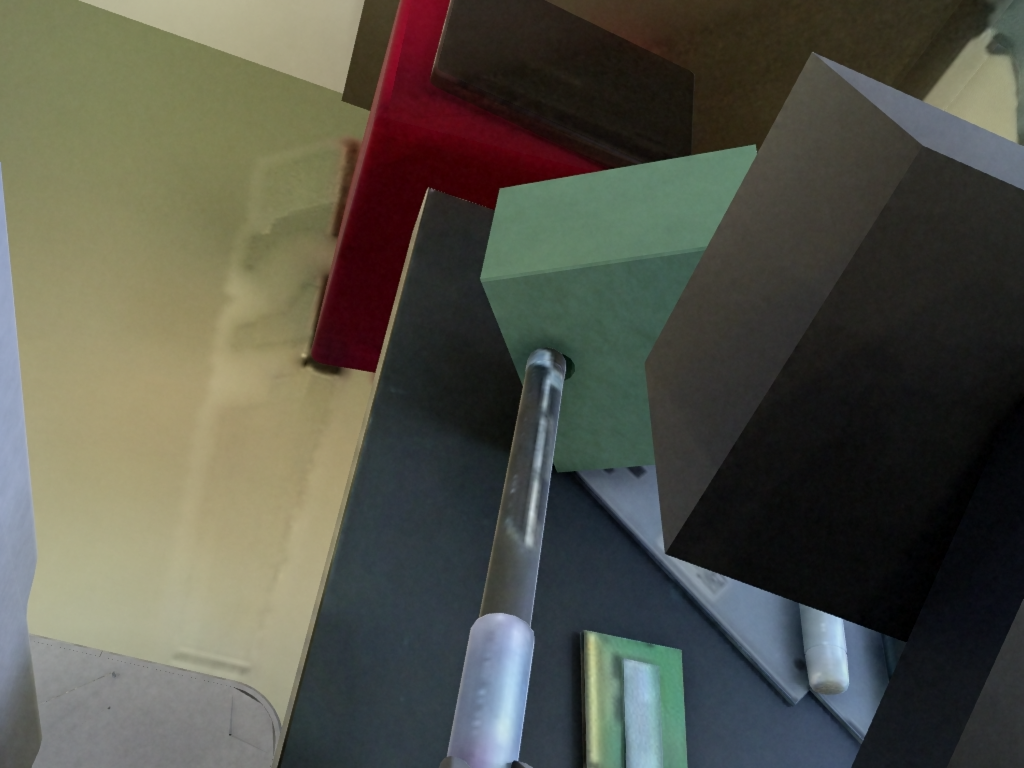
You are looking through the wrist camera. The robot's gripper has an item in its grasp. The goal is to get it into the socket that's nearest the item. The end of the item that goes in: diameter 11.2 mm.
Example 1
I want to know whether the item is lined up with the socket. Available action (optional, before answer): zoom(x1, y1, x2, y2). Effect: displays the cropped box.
zoom(390, 280, 630, 520)
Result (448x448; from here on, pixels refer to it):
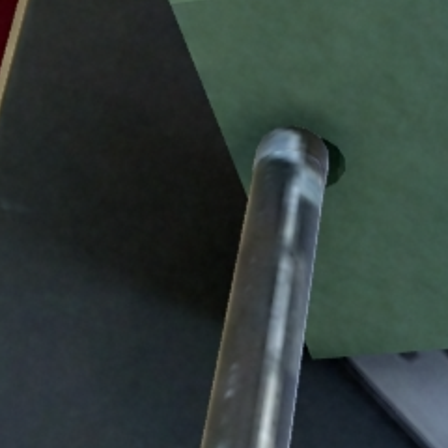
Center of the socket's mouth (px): (304, 162)
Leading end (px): (293, 153)
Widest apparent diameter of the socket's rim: 81 px
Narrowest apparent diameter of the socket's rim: 56 px
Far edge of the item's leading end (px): (289, 182)
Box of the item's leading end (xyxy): [257, 123, 328, 182]
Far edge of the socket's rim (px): (300, 190)
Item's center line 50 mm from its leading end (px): (257, 376)
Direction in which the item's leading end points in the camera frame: [0.12, -0.60, 0.79]
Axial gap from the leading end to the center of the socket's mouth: 3.4 mm
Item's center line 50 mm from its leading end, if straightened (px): (257, 421)
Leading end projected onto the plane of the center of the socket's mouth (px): (295, 137)
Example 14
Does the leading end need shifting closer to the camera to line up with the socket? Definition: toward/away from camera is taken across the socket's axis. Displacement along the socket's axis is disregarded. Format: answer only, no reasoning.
No
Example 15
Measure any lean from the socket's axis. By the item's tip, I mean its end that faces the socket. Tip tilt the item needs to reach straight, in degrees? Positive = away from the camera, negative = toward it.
-10°
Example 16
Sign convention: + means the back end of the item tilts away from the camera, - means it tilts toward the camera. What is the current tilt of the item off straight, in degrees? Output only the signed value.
-10
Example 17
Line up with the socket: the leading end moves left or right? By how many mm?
Right, 1.9 mm
